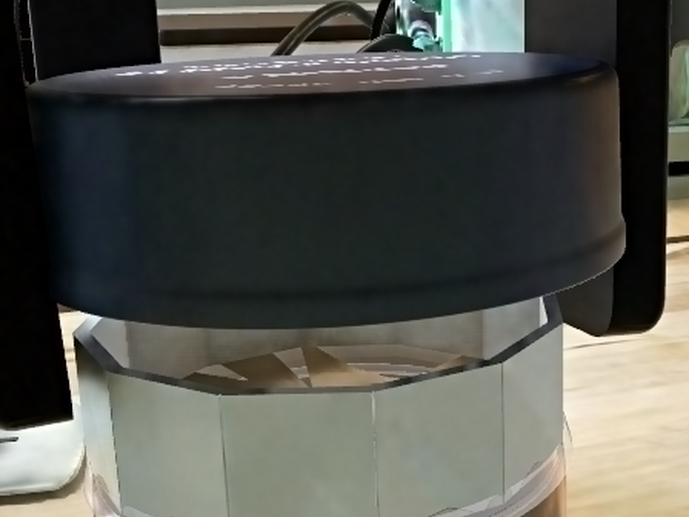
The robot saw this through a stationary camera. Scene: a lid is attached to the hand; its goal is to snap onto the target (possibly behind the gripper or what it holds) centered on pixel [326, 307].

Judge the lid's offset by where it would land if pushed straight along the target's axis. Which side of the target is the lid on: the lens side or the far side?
the lens side
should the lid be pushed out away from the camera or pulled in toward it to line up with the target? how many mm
pushed out away from the camera, 4 mm
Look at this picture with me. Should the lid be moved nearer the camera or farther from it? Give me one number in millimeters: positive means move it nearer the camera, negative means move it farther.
-4 mm
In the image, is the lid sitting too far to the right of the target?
Yes
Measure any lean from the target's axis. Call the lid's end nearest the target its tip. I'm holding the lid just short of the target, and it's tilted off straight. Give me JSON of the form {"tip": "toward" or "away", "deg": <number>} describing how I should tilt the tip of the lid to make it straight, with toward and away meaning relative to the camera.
{"tip": "away", "deg": 2}
